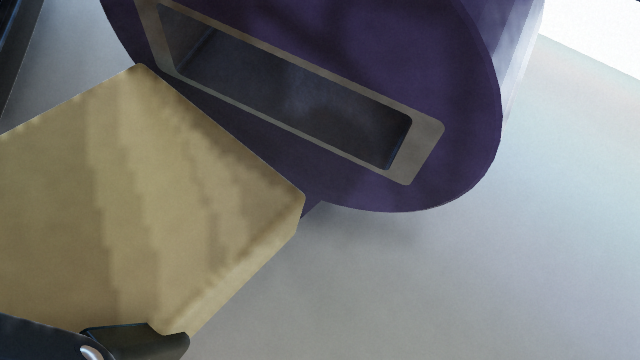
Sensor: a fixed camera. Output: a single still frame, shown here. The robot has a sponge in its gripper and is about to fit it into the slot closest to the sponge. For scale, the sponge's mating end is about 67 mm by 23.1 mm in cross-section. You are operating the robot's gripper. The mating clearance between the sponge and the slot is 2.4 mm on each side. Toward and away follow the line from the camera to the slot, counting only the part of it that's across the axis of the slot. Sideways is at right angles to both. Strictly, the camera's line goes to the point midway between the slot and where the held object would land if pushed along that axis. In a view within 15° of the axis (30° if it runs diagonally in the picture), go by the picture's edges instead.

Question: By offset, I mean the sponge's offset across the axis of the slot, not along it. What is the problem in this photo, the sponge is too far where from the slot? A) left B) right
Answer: A
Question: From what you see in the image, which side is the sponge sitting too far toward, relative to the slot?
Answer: The left
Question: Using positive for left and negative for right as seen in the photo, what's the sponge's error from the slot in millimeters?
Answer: +5 mm
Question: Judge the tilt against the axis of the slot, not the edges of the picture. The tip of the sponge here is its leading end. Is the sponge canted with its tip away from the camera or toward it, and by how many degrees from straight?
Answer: Tip away from the camera, 4°
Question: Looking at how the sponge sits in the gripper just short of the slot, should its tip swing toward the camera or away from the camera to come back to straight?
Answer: Its tip should swing 4° toward the camera.
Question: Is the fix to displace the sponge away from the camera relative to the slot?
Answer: No
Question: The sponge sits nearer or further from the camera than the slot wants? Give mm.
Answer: Further, 24 mm.
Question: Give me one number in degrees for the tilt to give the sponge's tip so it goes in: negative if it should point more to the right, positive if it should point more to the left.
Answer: +16°
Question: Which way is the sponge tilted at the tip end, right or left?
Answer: Right
